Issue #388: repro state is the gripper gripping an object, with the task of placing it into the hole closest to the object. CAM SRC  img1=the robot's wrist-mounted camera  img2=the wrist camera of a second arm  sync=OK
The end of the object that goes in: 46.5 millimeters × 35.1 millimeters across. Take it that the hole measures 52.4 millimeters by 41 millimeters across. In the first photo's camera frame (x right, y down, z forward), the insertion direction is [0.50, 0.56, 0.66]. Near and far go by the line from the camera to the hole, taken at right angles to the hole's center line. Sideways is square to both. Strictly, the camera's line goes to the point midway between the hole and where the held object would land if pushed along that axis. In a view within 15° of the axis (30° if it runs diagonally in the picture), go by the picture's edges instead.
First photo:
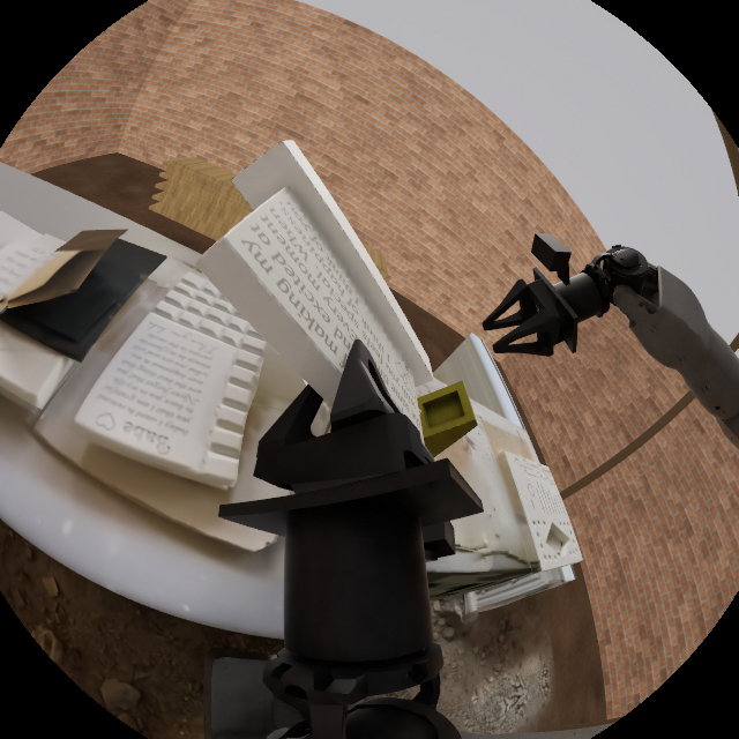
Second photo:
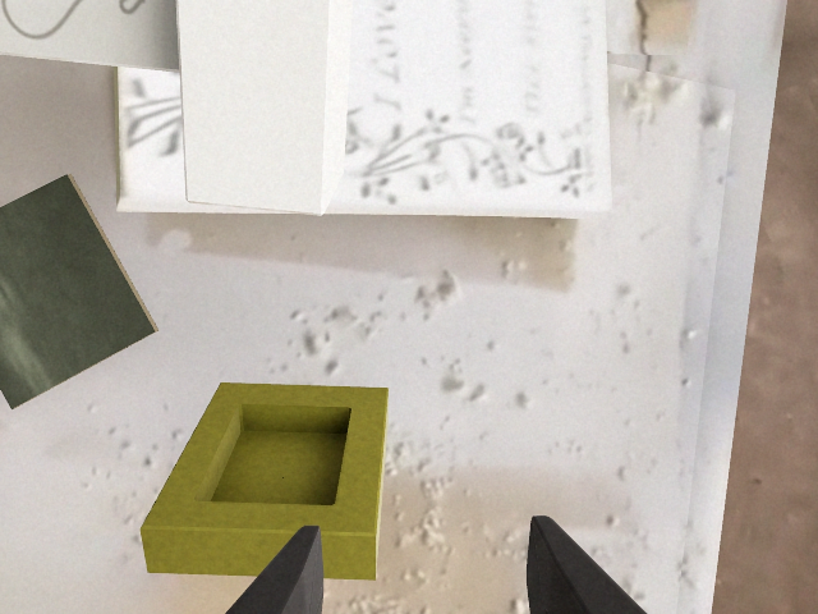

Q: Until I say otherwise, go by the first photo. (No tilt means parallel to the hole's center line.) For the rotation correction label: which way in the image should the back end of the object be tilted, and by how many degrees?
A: Left, 2°
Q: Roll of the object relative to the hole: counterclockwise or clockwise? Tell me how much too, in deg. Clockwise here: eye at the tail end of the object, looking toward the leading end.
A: 0°
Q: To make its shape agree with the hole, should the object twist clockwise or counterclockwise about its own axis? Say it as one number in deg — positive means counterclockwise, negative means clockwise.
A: 0
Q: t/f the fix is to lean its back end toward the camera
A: true
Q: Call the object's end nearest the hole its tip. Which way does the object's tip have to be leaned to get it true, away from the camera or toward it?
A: Away
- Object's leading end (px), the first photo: (412, 376)
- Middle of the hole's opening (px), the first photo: (442, 409)
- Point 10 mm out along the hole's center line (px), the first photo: (440, 405)
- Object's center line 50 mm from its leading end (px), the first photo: (392, 346)
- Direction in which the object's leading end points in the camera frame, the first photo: [0.48, 0.62, 0.62]
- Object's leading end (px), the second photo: (273, 187)
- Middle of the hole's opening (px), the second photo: (281, 448)
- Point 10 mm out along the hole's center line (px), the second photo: (279, 422)
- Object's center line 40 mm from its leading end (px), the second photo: (274, 35)
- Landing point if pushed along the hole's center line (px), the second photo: (287, 435)
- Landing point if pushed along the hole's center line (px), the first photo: (437, 411)
